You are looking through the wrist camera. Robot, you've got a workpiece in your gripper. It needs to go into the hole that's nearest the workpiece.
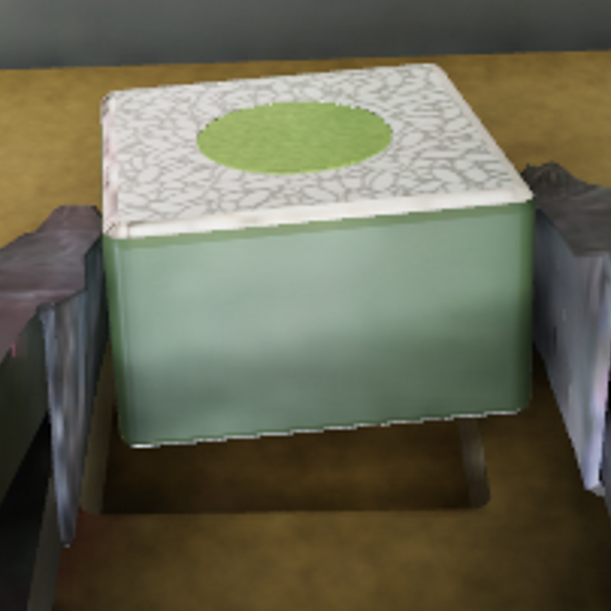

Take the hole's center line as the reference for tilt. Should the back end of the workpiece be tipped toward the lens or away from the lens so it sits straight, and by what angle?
Toward the lens, 12°
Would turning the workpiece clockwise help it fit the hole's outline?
Yes.
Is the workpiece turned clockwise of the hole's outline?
No.
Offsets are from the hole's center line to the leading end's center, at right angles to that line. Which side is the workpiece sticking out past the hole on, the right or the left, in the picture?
right
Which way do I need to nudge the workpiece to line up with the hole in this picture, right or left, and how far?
Left, 2 mm
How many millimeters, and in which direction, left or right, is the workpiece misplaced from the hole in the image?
2 mm, right
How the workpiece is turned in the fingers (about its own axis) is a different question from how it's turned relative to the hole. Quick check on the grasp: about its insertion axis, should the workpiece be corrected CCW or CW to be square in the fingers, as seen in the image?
CW
